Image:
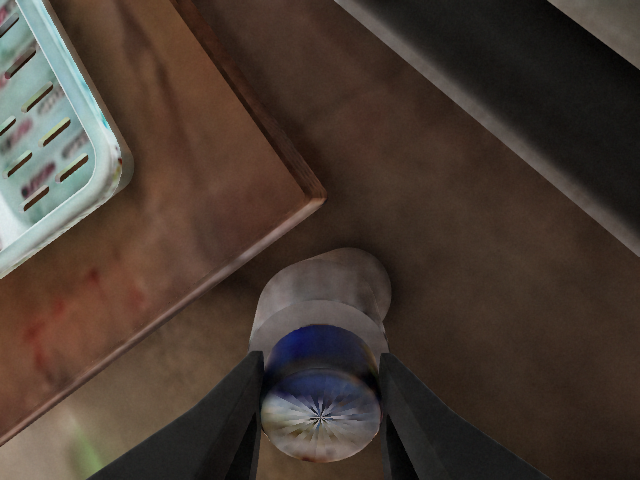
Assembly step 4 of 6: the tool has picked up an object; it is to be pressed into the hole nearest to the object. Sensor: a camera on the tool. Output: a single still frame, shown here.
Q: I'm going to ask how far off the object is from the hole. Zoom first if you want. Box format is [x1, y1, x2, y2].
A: [170, 200, 450, 480]
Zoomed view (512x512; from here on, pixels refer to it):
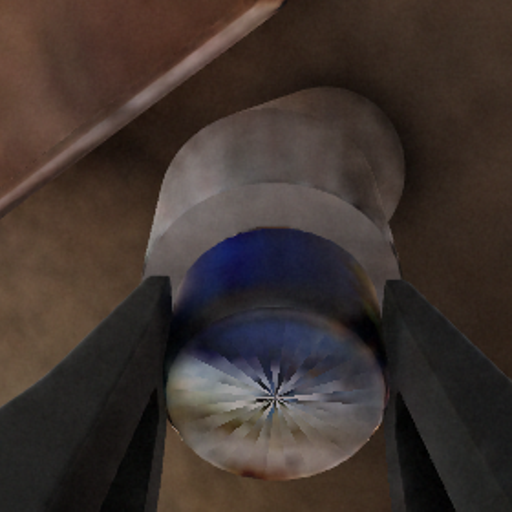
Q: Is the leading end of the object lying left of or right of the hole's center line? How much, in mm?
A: 0.6 mm right
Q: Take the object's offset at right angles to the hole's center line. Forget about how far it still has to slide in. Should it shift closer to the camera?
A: No
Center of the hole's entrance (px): (272, 299)
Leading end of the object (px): (276, 317)
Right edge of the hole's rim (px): (356, 296)
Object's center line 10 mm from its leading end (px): (276, 364)
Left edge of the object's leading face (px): (173, 319)
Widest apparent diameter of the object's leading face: 205 px
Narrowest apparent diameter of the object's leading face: 169 px
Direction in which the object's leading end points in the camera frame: [0.00, -0.36, 0.93]
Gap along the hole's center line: 29.3 mm
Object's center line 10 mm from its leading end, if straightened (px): (278, 363)
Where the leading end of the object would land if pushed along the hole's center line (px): (272, 216)
